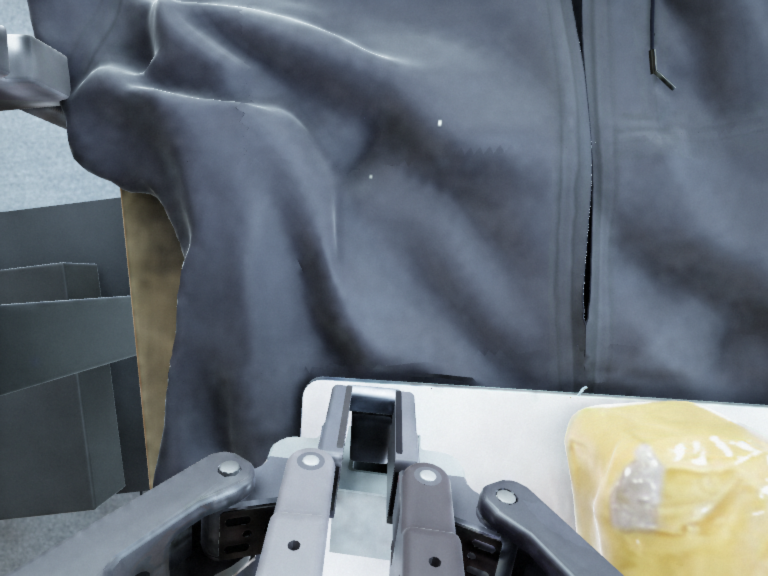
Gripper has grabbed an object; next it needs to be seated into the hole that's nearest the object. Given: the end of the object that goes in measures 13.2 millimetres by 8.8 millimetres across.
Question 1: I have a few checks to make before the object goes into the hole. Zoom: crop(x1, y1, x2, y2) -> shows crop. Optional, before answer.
crop(290, 360, 440, 510)
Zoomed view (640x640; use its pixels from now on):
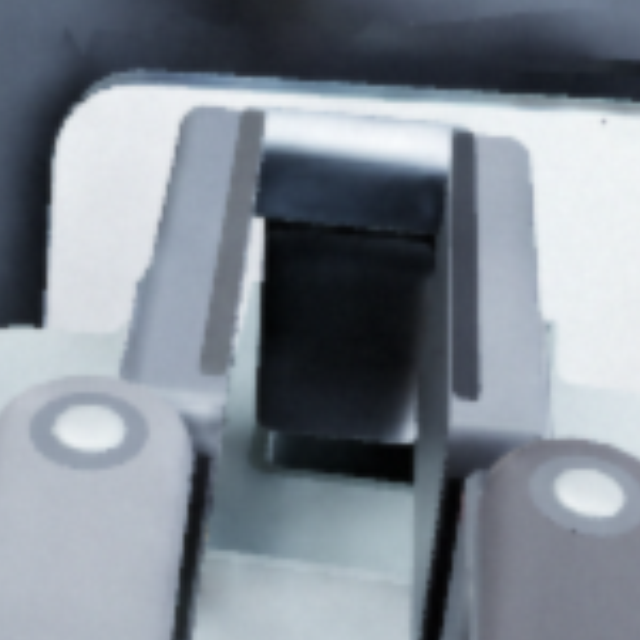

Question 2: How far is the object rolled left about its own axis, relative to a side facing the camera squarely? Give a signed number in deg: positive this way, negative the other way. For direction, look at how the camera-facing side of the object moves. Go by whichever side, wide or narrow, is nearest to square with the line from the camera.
0

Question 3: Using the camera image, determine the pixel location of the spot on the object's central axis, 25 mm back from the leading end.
(359, 136)

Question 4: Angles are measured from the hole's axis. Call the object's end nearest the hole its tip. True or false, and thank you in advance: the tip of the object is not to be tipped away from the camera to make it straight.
False

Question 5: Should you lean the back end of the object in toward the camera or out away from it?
toward

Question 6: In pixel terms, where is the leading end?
(337, 411)

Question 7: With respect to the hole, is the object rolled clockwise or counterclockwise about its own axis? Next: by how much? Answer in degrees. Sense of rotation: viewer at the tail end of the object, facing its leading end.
Counterclockwise, 3°

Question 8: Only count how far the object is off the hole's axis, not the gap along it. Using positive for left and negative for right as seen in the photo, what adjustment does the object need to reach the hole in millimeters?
-2.1 mm

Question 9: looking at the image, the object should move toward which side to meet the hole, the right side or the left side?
the right side

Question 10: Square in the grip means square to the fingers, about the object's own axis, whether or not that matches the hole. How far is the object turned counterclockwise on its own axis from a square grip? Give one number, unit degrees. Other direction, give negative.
-1

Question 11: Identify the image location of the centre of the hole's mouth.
(362, 433)

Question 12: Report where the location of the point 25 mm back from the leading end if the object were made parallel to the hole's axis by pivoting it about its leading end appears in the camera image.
(362, 142)

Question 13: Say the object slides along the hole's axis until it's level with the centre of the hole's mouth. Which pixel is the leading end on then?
(335, 432)
